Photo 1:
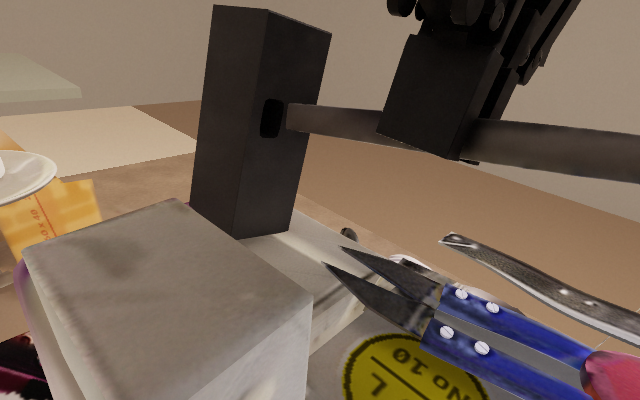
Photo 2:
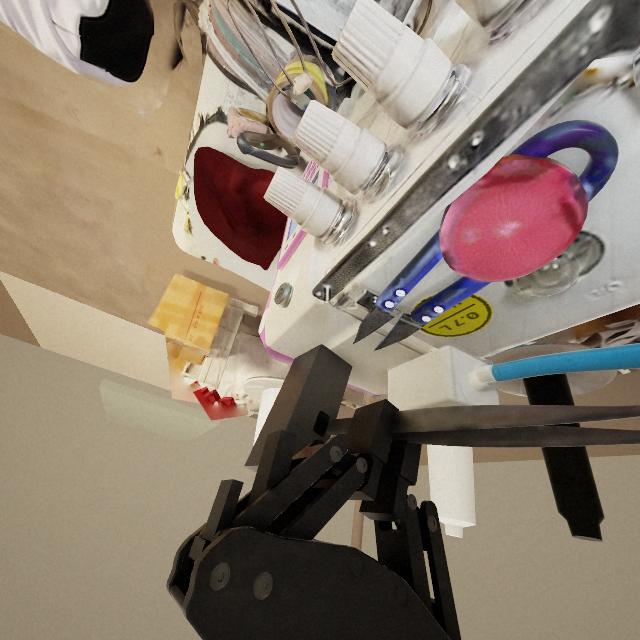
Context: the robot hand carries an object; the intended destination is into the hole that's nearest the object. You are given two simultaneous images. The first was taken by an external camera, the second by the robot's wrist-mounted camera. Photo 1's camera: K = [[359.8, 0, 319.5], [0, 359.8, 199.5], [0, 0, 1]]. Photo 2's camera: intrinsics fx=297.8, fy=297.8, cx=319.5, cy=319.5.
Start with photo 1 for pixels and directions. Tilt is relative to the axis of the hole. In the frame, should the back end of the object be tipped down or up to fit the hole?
down
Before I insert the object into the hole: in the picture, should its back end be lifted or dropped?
Dropped
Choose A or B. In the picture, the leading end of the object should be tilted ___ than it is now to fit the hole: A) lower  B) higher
B
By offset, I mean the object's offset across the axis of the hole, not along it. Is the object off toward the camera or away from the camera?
toward the camera
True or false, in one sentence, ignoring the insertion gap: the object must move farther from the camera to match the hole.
True, it must move farther from the camera.
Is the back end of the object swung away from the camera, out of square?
Yes
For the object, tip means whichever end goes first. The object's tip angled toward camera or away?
toward
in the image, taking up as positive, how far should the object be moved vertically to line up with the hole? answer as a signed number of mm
-2.9 mm
